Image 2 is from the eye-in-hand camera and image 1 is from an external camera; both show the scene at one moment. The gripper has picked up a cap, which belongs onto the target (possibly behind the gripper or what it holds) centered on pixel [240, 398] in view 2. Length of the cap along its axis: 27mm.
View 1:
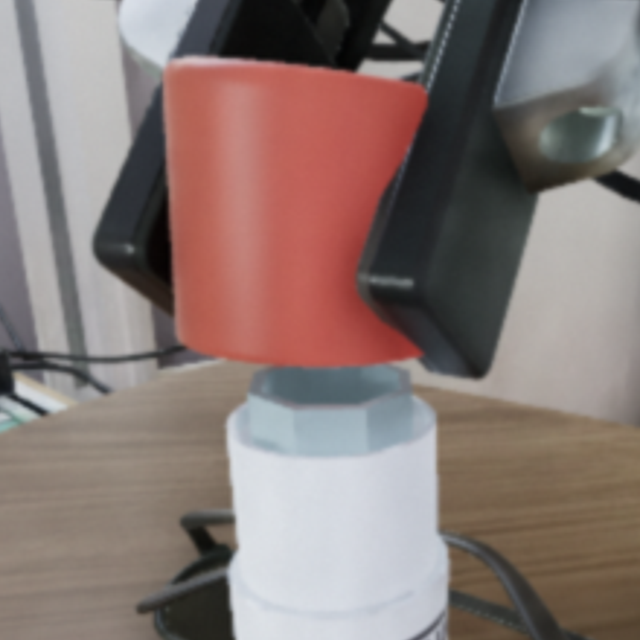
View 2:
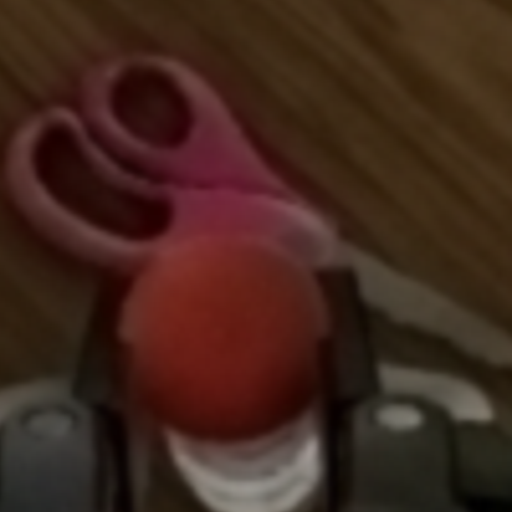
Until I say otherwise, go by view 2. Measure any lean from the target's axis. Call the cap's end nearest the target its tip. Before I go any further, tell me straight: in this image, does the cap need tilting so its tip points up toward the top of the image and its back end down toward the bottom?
No

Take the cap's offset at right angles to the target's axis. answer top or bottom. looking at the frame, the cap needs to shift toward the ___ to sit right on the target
bottom

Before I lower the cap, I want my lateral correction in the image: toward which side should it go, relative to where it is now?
The right.

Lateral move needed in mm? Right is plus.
1.1 mm
